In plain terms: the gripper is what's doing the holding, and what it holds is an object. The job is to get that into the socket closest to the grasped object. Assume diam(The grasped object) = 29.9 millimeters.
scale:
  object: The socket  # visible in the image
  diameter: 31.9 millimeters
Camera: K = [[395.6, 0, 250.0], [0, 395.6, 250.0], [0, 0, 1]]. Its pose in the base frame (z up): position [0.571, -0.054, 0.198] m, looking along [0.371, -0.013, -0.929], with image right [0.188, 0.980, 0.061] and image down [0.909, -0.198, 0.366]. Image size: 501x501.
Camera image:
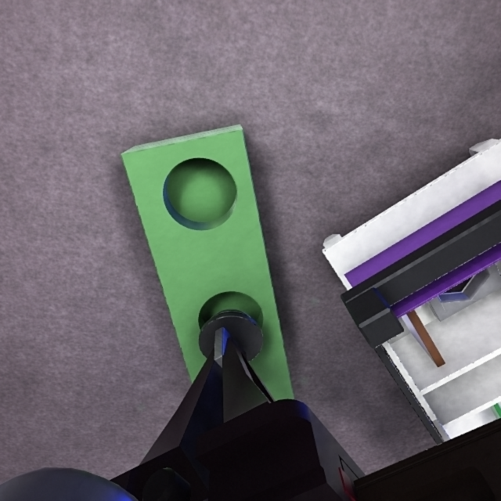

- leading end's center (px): (230, 326)
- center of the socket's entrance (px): (231, 320)
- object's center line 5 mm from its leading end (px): (230, 332)
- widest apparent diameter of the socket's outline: 65 px
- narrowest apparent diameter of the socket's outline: 56 px
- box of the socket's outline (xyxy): [198, 291, 263, 347]
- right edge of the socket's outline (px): (263, 319)
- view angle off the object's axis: 38.0°
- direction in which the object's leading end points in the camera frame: [-0.05, -0.46, 0.89]
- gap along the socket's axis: 1.2 mm
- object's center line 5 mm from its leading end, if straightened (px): (230, 331)
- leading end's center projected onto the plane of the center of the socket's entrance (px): (230, 324)
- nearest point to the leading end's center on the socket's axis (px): (231, 321)
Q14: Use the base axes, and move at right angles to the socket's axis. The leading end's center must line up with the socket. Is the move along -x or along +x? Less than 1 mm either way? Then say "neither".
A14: -x
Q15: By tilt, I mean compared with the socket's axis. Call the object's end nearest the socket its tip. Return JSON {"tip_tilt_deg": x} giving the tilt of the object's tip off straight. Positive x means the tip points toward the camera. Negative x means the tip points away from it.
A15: {"tip_tilt_deg": 5.7}
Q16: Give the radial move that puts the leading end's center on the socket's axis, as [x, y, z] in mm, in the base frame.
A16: [-2.5, 0.7, 0.0]
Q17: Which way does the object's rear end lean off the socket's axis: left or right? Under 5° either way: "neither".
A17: neither
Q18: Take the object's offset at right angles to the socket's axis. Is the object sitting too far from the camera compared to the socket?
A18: Yes
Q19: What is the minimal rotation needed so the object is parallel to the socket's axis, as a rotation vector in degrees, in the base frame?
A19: [-1, -6, 0]
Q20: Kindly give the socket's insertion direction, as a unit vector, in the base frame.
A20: [0.00, 0.00, -1.00]
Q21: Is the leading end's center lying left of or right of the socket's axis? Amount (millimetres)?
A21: 0.2 mm left
